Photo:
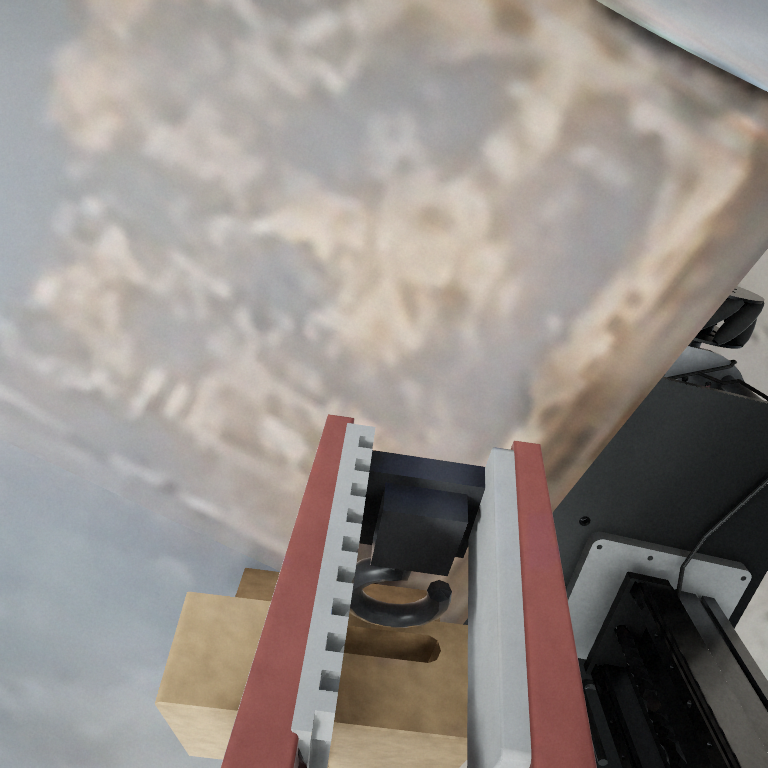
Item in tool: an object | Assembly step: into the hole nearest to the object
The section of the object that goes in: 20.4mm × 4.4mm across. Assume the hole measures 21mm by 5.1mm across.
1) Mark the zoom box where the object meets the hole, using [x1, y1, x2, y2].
[250, 420, 520, 690]
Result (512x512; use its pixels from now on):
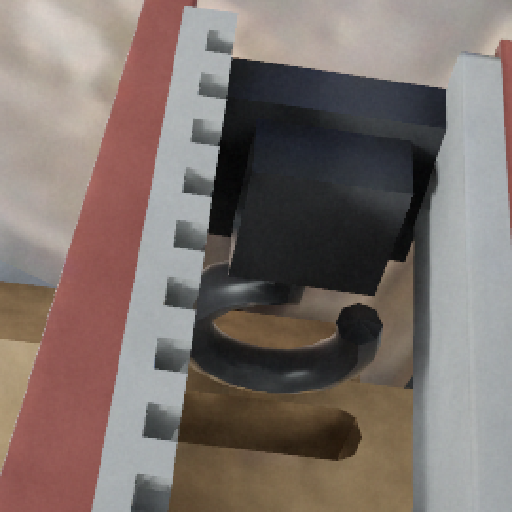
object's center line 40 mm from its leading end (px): [332, 128]
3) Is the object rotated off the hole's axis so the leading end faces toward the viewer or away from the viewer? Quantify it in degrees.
toward, 8°
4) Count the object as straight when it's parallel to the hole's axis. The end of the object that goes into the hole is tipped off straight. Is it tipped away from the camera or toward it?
toward
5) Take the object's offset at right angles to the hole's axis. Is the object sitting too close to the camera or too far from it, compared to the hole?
Too far
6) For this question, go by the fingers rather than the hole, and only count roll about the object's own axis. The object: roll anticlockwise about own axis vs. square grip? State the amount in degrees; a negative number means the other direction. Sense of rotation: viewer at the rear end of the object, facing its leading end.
1
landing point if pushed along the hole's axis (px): [256, 389]
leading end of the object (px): [258, 381]
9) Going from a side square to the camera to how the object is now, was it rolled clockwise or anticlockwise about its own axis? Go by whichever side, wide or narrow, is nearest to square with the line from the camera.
anticlockwise
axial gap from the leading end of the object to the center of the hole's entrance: 2.3 mm
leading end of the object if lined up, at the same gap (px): [258, 416]
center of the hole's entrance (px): [256, 424]
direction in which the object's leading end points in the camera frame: [-0.14, 0.73, 0.67]
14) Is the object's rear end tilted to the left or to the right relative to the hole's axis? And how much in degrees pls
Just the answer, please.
right, 1°
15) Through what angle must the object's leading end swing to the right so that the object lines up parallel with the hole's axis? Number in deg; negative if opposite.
1
